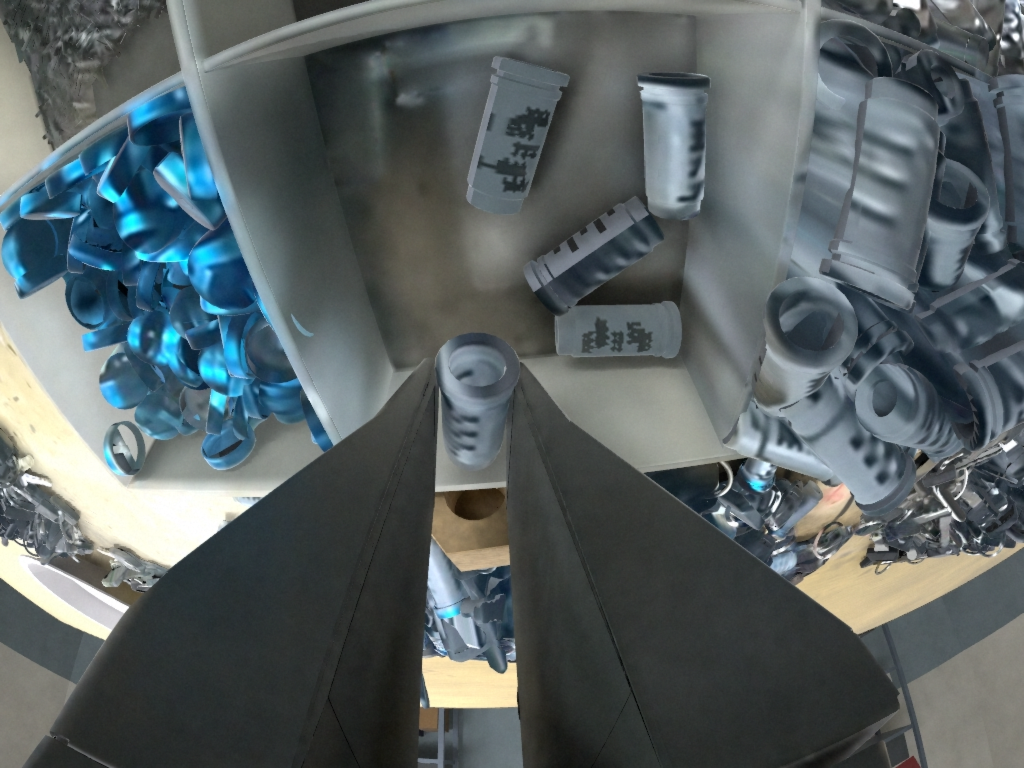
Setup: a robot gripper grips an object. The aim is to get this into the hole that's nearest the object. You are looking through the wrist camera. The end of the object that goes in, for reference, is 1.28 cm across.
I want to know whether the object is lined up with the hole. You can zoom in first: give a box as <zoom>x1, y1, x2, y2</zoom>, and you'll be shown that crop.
<zoom>360, 300, 620, 560</zoom>
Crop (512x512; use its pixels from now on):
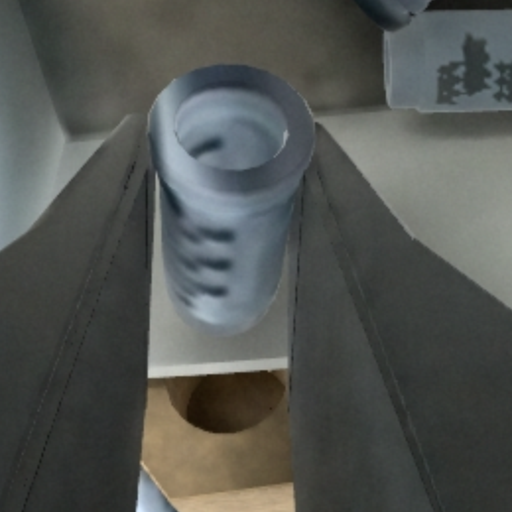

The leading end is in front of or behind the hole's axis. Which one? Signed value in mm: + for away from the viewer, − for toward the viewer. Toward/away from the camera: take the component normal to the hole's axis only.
5.5

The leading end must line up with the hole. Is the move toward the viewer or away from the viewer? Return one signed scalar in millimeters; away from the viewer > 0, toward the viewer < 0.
-5.5

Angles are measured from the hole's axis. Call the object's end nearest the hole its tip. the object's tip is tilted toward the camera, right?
yes

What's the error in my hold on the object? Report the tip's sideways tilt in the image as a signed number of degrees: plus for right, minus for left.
-9°

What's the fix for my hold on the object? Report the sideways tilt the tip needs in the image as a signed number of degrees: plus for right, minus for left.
9°

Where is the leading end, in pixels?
(220, 292)

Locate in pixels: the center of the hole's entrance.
(226, 373)

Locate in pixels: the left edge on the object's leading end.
(170, 302)

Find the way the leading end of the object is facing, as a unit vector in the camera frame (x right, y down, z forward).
[-0.10, 0.60, 0.80]

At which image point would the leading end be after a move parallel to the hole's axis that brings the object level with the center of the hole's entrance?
(230, 329)

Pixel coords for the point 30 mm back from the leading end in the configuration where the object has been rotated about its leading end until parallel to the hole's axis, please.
(183, 146)

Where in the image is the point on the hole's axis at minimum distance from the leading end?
(215, 340)

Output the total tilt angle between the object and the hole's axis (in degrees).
9 deg
